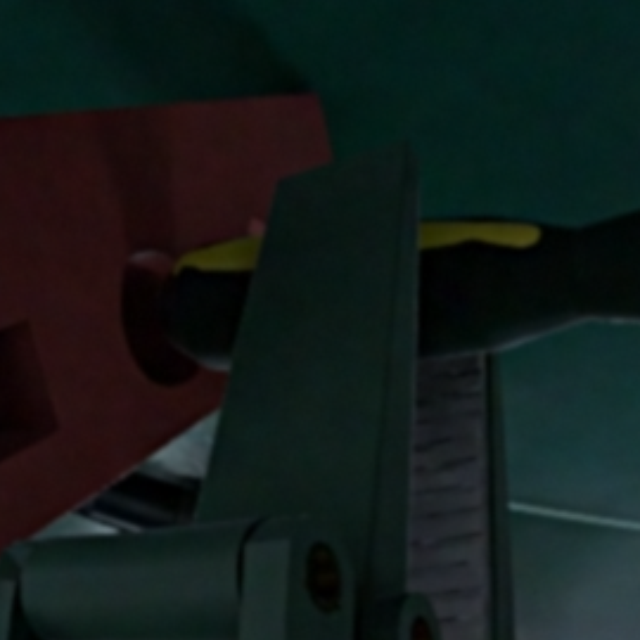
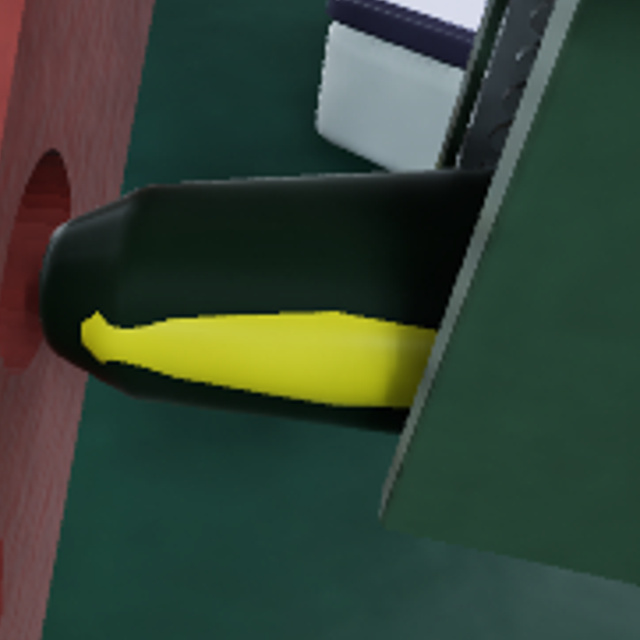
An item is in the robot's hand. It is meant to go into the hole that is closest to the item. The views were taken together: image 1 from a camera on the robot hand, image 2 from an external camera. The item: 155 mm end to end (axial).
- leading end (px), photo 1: (173, 308)
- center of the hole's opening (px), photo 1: (163, 319)
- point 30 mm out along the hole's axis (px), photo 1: (306, 297)
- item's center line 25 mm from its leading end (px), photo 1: (285, 301)
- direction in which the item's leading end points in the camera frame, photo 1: [-0.90, 0.14, 0.42]
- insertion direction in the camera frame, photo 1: [-0.92, 0.21, 0.33]
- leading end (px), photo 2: (45, 288)
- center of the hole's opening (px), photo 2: (36, 264)
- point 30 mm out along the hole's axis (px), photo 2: (367, 304)
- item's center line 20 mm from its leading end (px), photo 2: (255, 297)
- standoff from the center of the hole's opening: 1.1 mm
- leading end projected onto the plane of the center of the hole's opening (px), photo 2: (35, 286)
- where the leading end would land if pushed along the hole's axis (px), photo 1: (169, 309)

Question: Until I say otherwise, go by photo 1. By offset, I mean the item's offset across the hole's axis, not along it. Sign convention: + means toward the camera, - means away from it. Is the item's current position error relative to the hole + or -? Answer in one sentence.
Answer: The error is -.

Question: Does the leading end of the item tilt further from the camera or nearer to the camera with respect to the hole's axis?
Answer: further

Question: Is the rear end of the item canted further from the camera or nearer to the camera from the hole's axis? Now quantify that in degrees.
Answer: 5.0 degrees nearer
